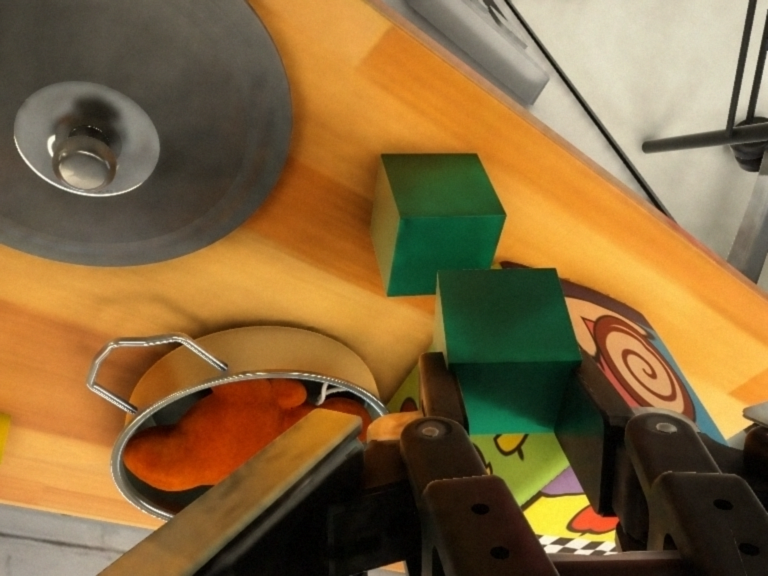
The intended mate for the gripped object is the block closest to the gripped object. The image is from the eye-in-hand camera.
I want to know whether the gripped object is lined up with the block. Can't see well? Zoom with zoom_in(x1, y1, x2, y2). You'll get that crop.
zoom_in(360, 160, 620, 420)
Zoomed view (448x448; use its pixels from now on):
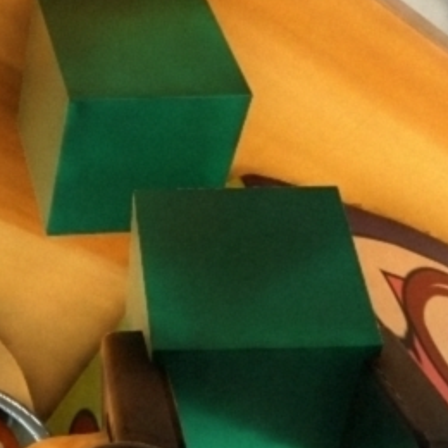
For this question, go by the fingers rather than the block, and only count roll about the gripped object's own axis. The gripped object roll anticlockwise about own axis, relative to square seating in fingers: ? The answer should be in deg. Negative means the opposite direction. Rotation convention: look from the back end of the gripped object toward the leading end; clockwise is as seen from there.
0
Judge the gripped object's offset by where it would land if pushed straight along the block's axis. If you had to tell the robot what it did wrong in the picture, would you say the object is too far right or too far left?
I'd say it's too far right.
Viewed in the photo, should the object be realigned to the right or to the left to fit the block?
Left
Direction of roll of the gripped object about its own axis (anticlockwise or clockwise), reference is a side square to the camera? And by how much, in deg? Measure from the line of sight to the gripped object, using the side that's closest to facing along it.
Clockwise, 13°
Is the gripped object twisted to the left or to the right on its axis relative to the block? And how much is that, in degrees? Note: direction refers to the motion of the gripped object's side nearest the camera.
Left, 7°
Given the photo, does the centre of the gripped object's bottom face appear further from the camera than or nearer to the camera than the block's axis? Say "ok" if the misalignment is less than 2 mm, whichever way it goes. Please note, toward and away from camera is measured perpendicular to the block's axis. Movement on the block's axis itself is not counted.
Further
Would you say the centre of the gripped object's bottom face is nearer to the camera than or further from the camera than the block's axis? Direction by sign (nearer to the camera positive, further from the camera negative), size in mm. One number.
-4.9
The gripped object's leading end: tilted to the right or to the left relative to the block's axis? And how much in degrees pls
Right, 9°
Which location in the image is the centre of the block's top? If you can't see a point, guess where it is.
[146, 168]
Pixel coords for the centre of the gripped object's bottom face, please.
[225, 254]
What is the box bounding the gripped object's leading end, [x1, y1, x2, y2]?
[124, 183, 339, 318]
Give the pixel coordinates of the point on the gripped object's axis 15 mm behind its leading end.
[240, 332]
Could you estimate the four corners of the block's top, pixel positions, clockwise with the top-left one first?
[69, 98], [255, 94], [213, 230], [45, 238]
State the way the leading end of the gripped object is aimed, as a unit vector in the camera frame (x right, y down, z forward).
[-0.03, -0.72, 0.70]
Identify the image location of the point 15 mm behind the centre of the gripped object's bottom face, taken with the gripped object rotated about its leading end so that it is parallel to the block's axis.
[256, 330]
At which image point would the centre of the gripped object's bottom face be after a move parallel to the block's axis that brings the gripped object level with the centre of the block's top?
[193, 173]
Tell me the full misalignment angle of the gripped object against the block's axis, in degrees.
9°
